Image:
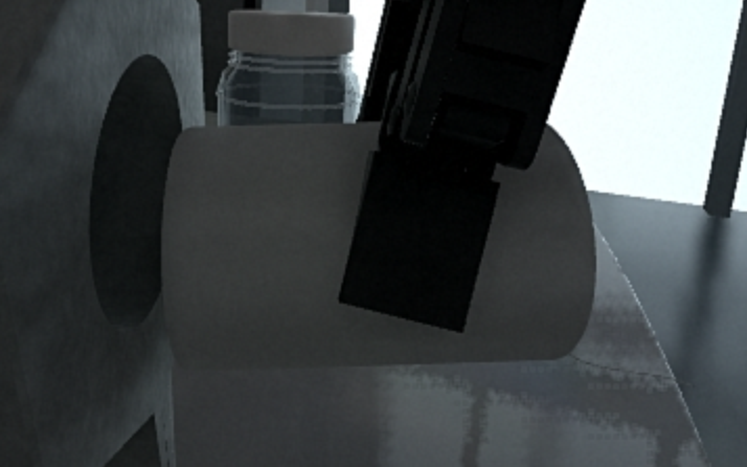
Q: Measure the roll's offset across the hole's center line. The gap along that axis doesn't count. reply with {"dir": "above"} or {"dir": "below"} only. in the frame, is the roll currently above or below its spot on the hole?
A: {"dir": "below"}
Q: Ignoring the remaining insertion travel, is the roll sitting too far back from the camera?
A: Yes.
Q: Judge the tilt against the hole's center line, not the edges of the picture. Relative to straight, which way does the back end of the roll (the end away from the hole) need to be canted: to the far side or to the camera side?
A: Camera side
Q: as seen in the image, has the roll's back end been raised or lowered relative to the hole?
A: it's been raised.
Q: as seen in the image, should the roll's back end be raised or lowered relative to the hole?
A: it should be lowered.
